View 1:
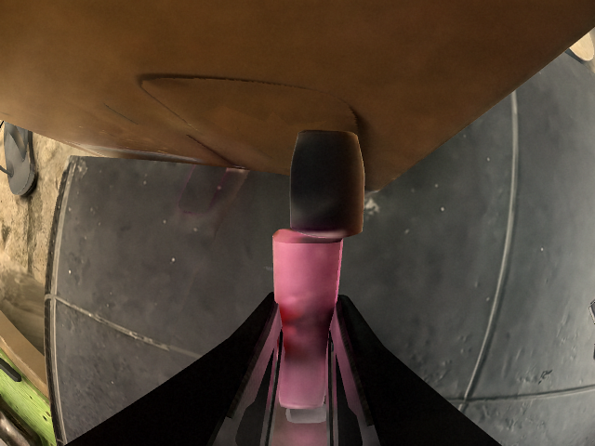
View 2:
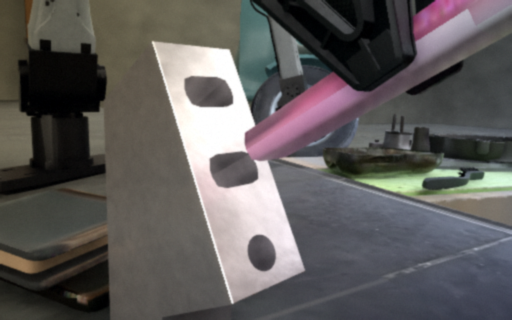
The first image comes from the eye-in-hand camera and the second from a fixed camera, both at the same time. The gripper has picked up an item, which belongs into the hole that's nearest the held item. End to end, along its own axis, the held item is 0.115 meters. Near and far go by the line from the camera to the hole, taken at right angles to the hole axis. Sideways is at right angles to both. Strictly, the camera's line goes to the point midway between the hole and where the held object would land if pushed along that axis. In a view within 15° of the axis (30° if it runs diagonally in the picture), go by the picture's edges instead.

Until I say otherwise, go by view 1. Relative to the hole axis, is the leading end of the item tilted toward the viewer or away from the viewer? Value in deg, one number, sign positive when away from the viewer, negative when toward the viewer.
-1

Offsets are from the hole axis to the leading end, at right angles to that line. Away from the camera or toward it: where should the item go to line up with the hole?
Away from it

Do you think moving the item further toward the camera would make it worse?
Yes

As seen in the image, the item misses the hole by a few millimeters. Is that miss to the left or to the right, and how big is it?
To the left, 2.2 mm

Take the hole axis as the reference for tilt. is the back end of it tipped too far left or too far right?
right

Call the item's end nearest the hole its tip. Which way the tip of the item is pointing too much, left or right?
It points too much to the left.
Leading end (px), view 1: (301, 400)
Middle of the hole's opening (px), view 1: (307, 412)
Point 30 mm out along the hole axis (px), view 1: (304, 381)
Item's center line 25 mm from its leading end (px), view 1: (302, 368)
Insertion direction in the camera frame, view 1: [0.06, 0.90, 0.42]
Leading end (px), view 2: (268, 143)
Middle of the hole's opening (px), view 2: (234, 169)
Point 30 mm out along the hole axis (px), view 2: (291, 136)
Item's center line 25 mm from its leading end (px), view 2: (320, 113)
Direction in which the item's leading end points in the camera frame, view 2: [-0.58, 0.33, 0.75]
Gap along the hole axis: 17.7 mm
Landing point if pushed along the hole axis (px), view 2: (236, 162)
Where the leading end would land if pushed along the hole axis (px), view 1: (303, 416)
